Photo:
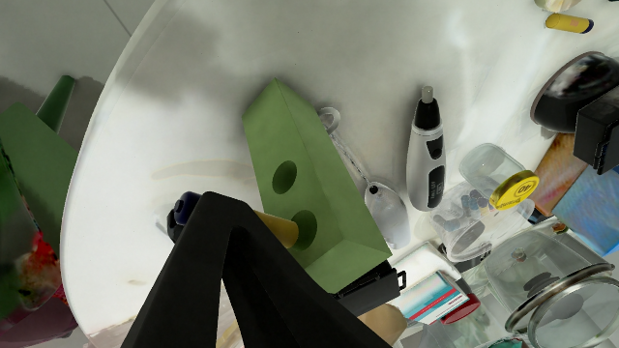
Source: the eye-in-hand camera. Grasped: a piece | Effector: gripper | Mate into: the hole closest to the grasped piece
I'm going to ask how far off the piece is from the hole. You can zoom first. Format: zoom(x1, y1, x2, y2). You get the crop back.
zoom(240, 180, 350, 290)
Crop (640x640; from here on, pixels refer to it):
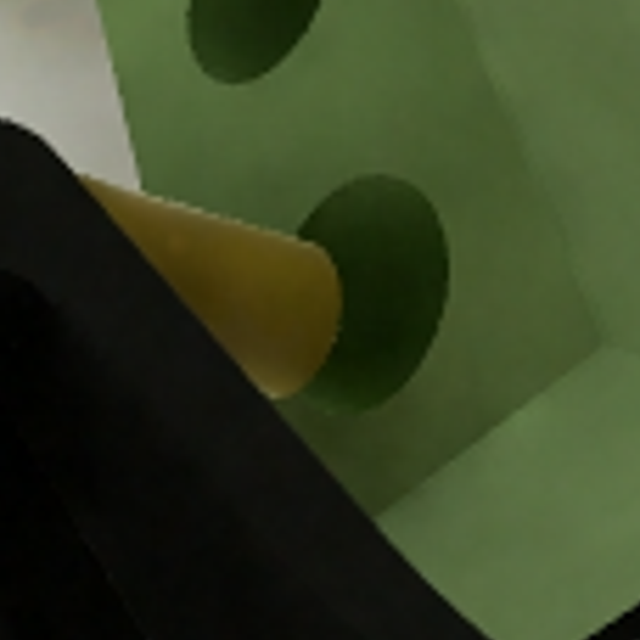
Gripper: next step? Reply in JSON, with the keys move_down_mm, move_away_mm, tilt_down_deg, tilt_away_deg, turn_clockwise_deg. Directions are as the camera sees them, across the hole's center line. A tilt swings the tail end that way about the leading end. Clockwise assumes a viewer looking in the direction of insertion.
{"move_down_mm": -2.7, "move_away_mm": -1.6, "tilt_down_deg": -1, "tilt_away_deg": -4, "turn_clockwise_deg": 0}
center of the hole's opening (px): [357, 292]
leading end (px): [297, 320]
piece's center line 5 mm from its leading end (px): [235, 304]
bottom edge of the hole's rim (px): [322, 412]
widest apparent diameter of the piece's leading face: 158 px
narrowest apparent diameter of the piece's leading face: 95 px
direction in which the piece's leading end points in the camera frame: [0.73, 0.32, 0.60]
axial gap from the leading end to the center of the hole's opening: 2.8 mm
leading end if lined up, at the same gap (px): [326, 282]
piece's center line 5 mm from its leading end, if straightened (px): [239, 303]
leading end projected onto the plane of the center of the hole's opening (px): [328, 329]
